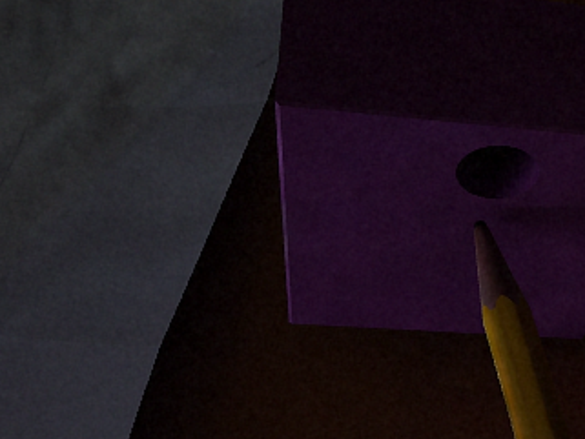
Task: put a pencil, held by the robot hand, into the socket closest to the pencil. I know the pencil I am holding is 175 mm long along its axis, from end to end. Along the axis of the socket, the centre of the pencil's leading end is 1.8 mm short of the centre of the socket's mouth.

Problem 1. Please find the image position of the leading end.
(479, 221)
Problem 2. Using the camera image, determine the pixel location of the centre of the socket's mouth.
(497, 173)
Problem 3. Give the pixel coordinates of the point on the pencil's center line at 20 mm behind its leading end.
(510, 333)
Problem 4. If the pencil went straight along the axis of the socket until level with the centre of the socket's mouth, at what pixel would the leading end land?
(478, 211)
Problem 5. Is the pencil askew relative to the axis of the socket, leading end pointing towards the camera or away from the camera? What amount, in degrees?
3° away
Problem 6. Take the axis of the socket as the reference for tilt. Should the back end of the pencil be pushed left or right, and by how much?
Left, 12°
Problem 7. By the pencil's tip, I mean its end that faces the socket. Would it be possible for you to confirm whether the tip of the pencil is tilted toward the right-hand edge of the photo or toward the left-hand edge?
It is tilted toward the left-hand edge.
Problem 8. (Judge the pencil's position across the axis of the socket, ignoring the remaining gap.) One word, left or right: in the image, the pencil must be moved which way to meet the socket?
right
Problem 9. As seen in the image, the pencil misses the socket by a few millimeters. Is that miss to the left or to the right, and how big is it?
To the left, 3 mm
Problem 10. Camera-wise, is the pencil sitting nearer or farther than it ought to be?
farther
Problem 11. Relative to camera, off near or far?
Far
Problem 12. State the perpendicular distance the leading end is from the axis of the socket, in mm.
10
